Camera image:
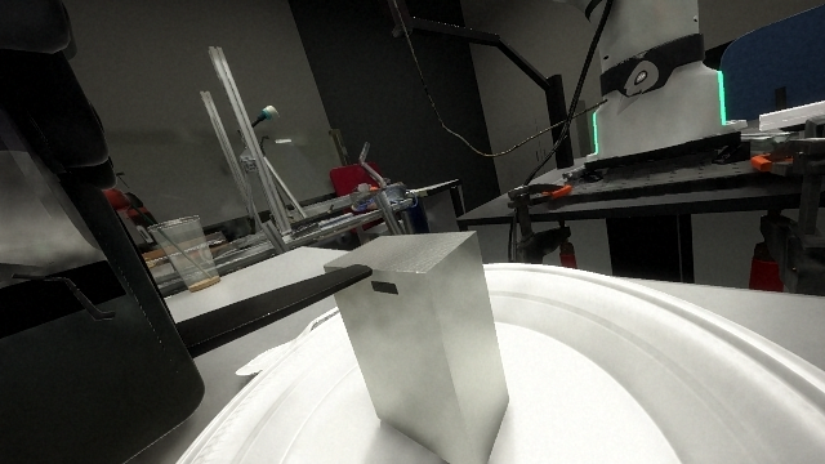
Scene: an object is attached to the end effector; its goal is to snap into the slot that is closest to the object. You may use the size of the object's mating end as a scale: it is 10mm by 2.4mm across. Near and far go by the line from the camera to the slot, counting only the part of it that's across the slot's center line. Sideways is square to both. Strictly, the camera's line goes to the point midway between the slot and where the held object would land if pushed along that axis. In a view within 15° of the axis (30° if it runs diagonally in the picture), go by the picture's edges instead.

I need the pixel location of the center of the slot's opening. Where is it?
x=383, y=287
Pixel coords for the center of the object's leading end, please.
x=367, y=268
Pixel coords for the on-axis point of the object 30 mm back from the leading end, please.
x=265, y=308
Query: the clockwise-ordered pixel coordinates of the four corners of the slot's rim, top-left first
x=370, y=280, x=395, y=283, x=398, y=294, x=373, y=290
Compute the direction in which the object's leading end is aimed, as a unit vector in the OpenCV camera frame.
[0.62, -0.19, 0.76]
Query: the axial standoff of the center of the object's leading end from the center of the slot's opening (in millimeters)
2 mm
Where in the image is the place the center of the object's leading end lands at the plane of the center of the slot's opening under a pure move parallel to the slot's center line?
x=372, y=264
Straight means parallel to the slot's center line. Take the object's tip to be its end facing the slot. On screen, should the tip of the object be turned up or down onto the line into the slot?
up
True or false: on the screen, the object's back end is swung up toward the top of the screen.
True
